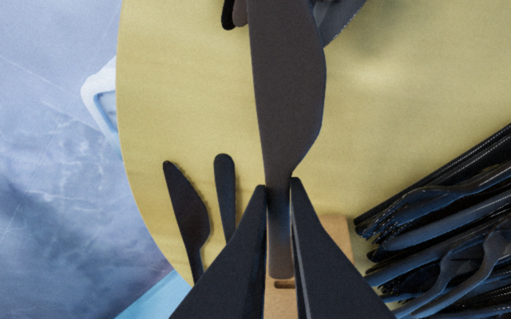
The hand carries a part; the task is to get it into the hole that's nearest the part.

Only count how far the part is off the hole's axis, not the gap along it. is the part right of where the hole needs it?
no
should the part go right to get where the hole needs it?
yes
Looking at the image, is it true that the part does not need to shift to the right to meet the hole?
No
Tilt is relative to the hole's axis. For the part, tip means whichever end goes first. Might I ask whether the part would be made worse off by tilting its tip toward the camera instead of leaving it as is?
No
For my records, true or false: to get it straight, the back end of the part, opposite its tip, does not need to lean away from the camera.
False
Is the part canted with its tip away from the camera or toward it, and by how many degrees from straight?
Tip away from the camera, 3°
